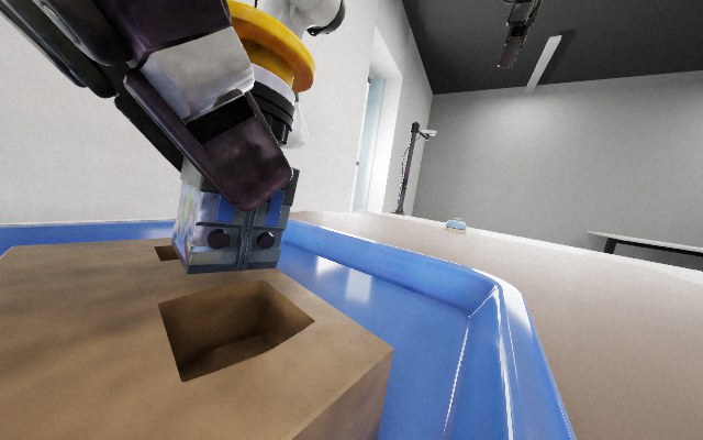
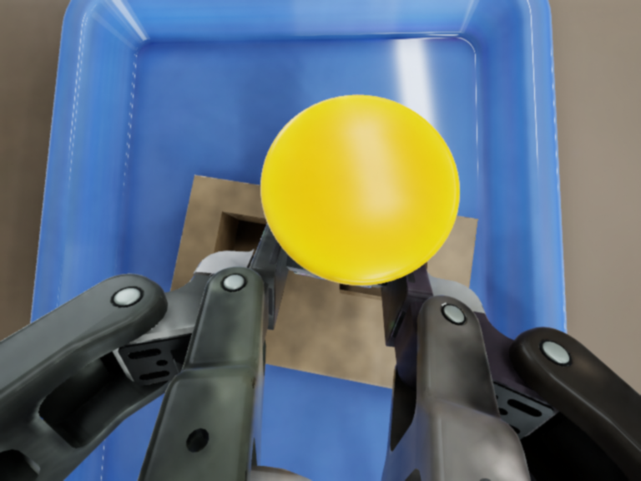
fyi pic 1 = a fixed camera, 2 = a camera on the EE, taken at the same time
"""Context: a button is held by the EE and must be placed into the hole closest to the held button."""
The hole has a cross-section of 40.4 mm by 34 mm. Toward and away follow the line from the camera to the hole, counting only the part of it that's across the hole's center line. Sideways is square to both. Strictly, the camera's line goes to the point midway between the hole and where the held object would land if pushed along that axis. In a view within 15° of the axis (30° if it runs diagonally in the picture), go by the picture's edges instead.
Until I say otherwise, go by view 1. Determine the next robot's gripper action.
Tilt the button's tail end 7° left, pivoting on its leading end. Shift the button 5.3 mm right and 21.6 mm toward the camera. Then guide it straight in.

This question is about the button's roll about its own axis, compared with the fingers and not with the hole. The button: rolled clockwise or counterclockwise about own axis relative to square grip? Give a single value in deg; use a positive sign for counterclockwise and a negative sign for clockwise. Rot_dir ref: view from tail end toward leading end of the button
-3
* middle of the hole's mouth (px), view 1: [237, 312]
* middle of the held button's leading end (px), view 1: [224, 256]
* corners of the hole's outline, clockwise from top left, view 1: [156, 300], [261, 277], [320, 325], [184, 391]
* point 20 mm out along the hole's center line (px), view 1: [242, 251]
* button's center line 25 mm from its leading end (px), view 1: [236, 192]
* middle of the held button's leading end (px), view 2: [337, 249]
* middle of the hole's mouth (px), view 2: [383, 263]
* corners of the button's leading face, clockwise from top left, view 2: [304, 211], [381, 226], [371, 289], [291, 273]
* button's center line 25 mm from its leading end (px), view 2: [341, 237]
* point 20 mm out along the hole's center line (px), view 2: [390, 262]
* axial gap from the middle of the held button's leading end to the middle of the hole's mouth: 11.3 mm
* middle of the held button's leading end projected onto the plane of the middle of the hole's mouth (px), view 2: [337, 250]
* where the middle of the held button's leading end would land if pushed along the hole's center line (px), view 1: [222, 283]
